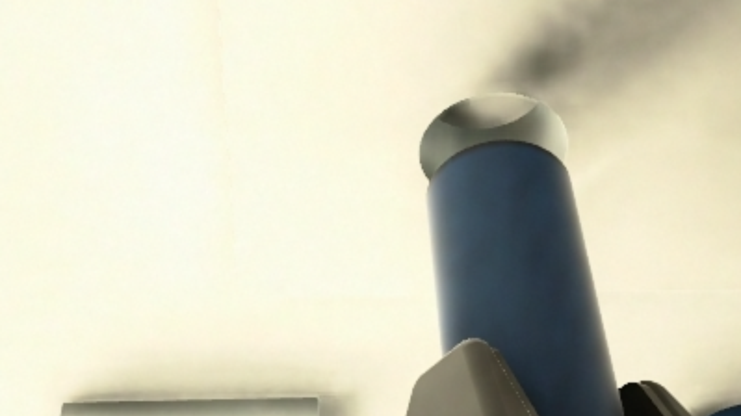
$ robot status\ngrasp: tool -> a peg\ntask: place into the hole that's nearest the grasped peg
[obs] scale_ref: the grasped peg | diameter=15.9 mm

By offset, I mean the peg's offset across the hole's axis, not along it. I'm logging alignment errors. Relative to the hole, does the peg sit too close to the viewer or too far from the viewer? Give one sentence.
It sits too close to the viewer.

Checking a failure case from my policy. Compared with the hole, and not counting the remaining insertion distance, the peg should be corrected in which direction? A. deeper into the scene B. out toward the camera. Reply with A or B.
A

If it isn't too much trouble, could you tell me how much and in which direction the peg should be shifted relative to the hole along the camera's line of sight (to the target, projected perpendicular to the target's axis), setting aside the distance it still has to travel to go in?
4.1 mm away from the camera
